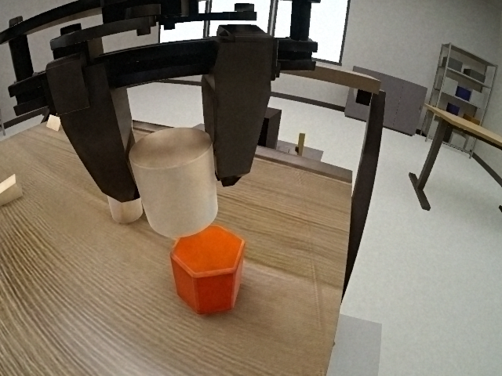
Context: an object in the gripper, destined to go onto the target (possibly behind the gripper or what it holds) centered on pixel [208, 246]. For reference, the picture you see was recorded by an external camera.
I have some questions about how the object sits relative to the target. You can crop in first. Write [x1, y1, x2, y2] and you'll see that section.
[20, 86, 310, 376]
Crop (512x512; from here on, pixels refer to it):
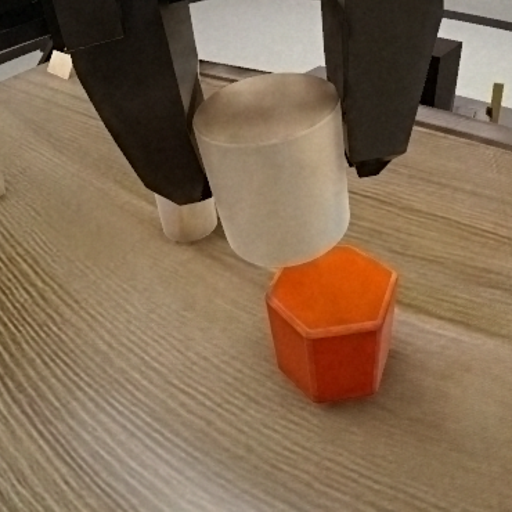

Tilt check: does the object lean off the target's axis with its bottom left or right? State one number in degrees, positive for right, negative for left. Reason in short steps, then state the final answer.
Bottom at (287, 220)
20 mm back along its center line: (271, 147)
If it were straight, that would be at (282, 141)
The difference has a component of 10.8 px left
At about 4.87 px/mm, that's 10.8 / 4.87 = 2.2 mm
Its back end leans asin(2.2 / 20) = 6° that way, so its bottom points right
Answer: 6

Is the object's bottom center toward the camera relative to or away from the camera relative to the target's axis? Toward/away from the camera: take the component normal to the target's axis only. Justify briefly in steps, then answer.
Bottom at (287, 220), target at (333, 283)
Gap along the axis ≈ 36.2 mm
Pushed straight on, it lands at (297, 322)
Its miss has a component of 37.8 px toward the camera
Scale that way ≈ 2.5 px/mm
Offset = 37.8 / 2.5 = 15.1 mm
Answer: toward

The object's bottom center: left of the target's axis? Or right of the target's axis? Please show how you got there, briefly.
Bottom at (287, 220), target at (333, 283)
Gap along the axis ≈ 36.2 mm
Pushed straight on, it lands at (297, 322)
Its miss has a component of 38.6 px left
Scale that way ≈ 3.39 px/mm
Offset = 38.6 / 3.39 = 11.4 mm
Answer: left

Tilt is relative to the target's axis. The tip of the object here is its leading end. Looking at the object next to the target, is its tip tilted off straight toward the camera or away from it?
Its tip is tilted off away from the camera.

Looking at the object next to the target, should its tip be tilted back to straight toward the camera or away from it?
Its tip should be tilted back toward the camera.

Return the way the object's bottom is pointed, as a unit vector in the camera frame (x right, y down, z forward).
[-0.01, 0.79, 0.61]

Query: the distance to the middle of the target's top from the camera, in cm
13.7 cm
